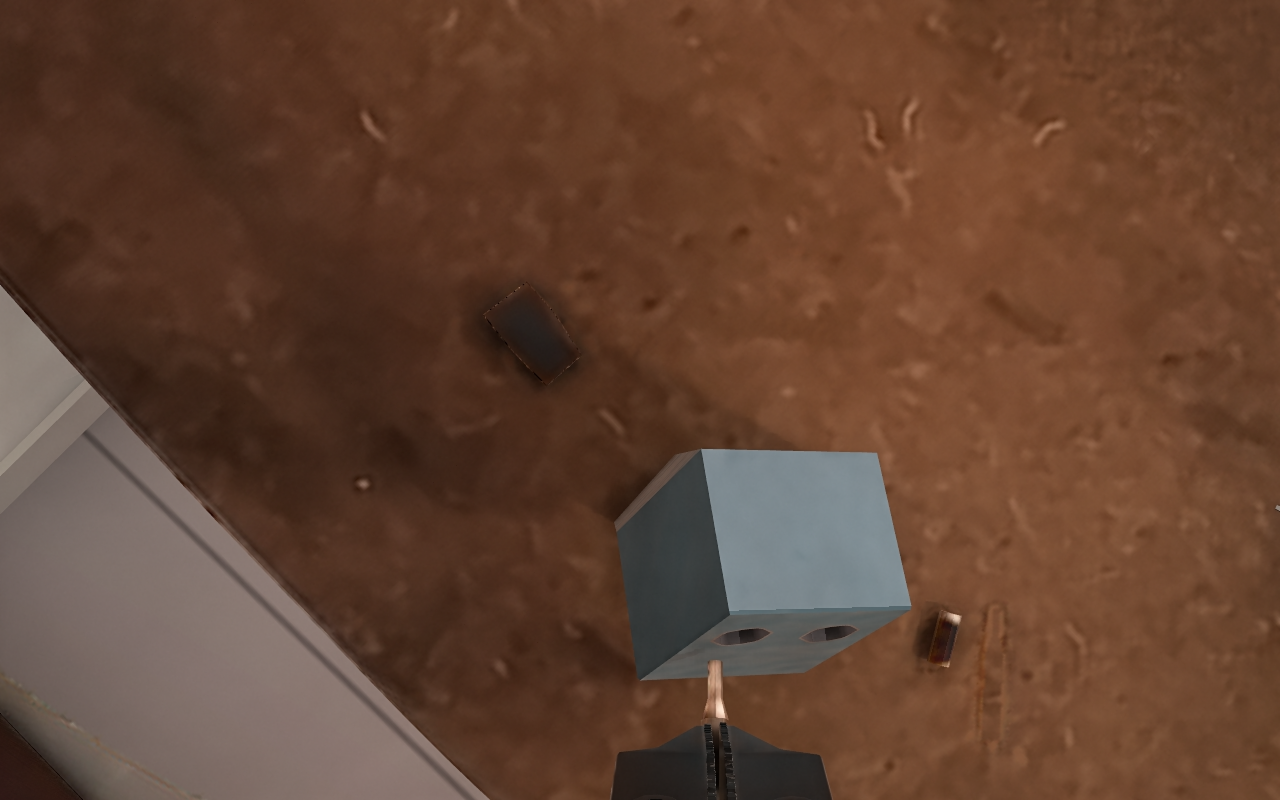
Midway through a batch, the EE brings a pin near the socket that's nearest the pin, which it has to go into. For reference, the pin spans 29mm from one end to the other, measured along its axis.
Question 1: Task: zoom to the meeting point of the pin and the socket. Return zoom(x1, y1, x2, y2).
zoom(590, 580, 810, 800)
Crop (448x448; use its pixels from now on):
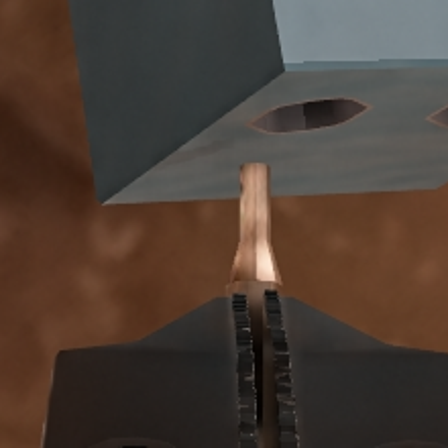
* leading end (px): [254, 166]
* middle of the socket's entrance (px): [309, 115]
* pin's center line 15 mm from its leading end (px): [254, 356]
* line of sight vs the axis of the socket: 76°
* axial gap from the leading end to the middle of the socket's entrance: 2.7 mm
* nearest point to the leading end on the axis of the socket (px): [315, 149]
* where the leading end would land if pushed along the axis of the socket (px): [249, 133]

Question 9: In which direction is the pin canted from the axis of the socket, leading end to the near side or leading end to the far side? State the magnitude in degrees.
far side, 1°

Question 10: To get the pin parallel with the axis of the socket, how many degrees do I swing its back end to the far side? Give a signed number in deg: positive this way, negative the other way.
1

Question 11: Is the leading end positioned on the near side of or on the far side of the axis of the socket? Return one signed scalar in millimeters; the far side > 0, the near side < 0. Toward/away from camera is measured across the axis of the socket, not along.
2.5

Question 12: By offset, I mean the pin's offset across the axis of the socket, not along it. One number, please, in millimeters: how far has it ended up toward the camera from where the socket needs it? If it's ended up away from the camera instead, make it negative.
-2.5 mm

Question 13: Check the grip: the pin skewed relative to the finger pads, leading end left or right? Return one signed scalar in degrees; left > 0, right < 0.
0

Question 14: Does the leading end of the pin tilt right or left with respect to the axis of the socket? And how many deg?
right, 9°

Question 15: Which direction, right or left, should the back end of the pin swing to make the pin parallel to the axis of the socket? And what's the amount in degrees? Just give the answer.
right, 9°
